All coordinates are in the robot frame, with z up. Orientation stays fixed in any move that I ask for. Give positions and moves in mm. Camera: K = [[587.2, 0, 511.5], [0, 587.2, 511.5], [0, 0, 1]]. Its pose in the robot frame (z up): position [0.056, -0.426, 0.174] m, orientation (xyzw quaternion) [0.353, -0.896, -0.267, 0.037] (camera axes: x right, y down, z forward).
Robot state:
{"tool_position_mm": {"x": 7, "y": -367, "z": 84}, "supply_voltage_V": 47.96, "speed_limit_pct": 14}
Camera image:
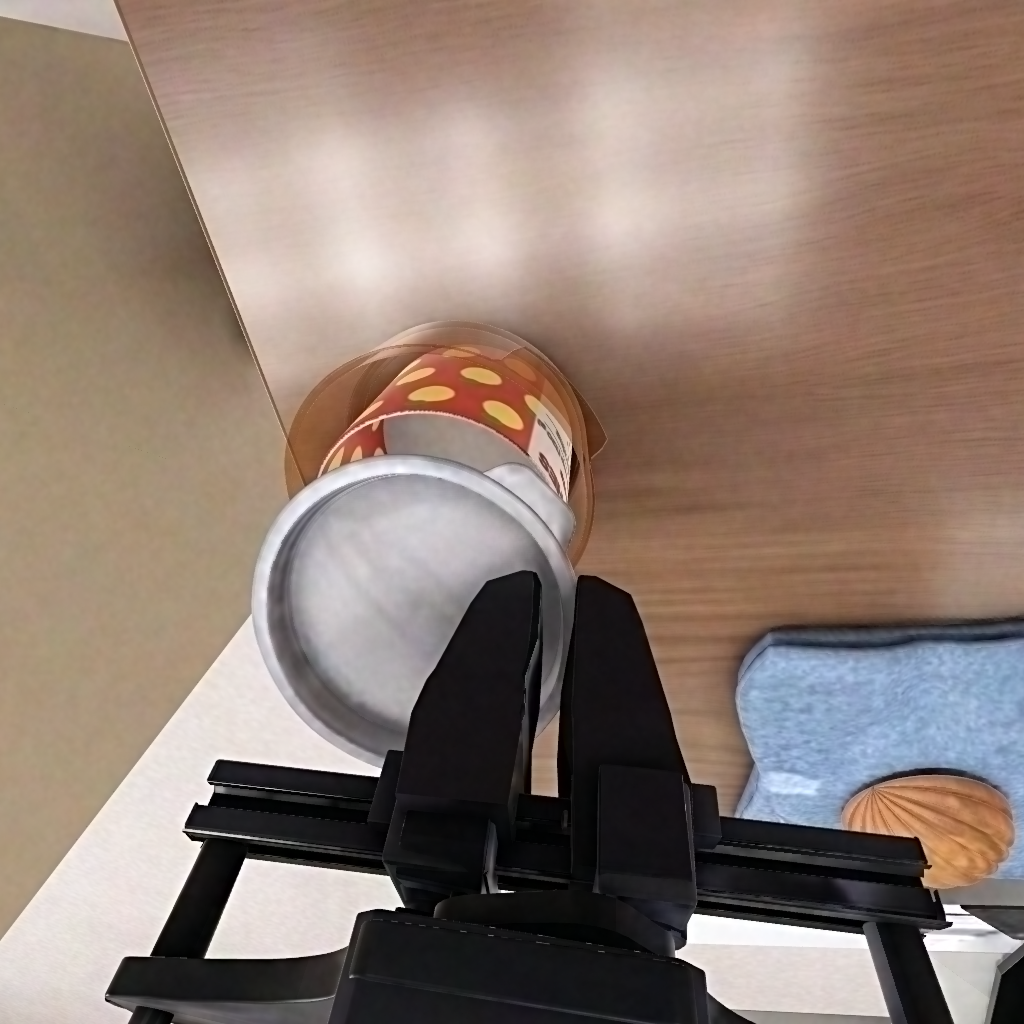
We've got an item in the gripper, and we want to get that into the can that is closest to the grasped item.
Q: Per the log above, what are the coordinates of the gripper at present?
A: {"x": 7, "y": -367, "z": 84}
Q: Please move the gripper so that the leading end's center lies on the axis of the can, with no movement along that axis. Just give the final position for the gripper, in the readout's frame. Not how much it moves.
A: {"x": 12, "y": -368, "z": 84}
